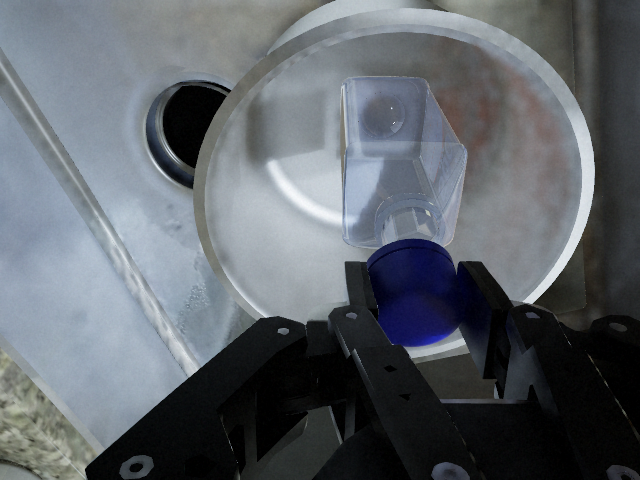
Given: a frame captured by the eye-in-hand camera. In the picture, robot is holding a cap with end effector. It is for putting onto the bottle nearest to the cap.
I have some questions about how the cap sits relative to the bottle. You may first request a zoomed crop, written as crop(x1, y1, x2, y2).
crop(240, 80, 530, 370)
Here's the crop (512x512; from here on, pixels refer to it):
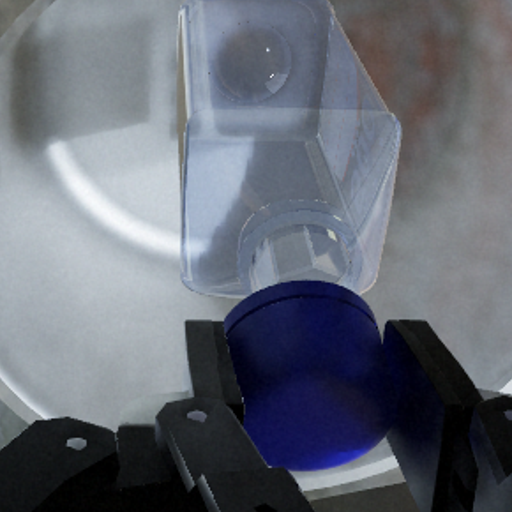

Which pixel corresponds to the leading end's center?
x=296, y=340

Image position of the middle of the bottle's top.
x=310, y=310

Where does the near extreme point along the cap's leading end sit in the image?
x=282, y=282

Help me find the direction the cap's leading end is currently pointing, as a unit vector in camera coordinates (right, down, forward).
[-0.01, -0.66, 0.76]

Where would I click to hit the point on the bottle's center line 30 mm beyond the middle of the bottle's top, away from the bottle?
x=330, y=391

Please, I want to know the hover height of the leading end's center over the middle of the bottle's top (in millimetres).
32.1

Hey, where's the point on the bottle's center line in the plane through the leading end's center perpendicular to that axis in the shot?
x=332, y=398

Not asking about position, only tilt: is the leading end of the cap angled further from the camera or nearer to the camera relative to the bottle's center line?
Nearer

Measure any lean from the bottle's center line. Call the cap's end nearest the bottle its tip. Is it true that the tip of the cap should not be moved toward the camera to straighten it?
Yes

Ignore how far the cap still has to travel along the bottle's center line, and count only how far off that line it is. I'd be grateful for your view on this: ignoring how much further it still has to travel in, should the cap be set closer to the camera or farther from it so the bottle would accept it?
farther
